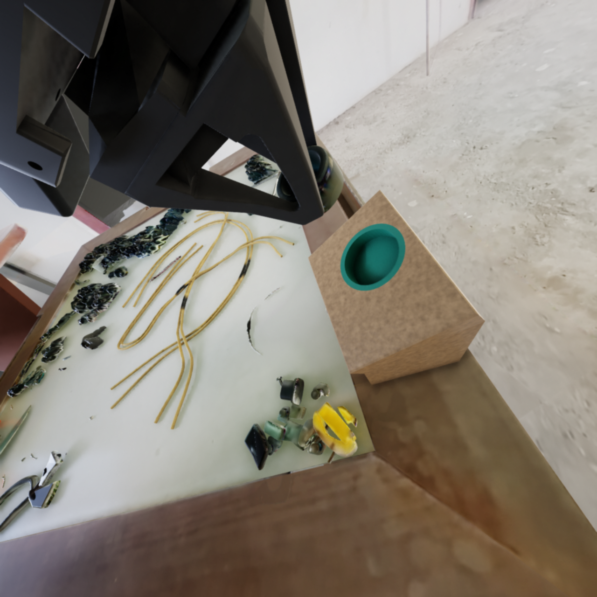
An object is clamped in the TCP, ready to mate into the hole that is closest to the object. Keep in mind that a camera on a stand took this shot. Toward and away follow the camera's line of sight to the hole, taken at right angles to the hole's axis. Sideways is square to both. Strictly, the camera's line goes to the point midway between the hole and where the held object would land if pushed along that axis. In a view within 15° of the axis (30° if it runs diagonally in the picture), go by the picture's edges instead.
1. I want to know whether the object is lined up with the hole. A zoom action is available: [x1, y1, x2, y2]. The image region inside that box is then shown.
[270, 120, 480, 330]
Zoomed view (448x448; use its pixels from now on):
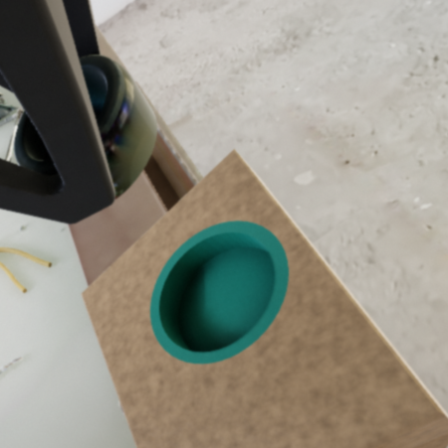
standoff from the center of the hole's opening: 39 mm
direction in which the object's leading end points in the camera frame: [0.59, 0.26, 0.77]
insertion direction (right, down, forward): [0.72, 0.22, 0.65]
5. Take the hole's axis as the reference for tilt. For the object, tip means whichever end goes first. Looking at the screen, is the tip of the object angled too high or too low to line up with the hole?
Too low
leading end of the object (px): [99, 158]
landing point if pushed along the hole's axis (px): [177, 220]
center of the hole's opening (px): [211, 291]
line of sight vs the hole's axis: 37.5°
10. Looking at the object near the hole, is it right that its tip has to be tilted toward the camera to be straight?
Yes
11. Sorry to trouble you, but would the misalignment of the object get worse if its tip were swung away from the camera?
Yes
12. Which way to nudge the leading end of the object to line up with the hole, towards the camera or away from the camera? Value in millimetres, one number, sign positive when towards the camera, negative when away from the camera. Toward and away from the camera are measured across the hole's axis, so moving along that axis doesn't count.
30
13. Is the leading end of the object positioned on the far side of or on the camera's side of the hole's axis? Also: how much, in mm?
far side, 30 mm
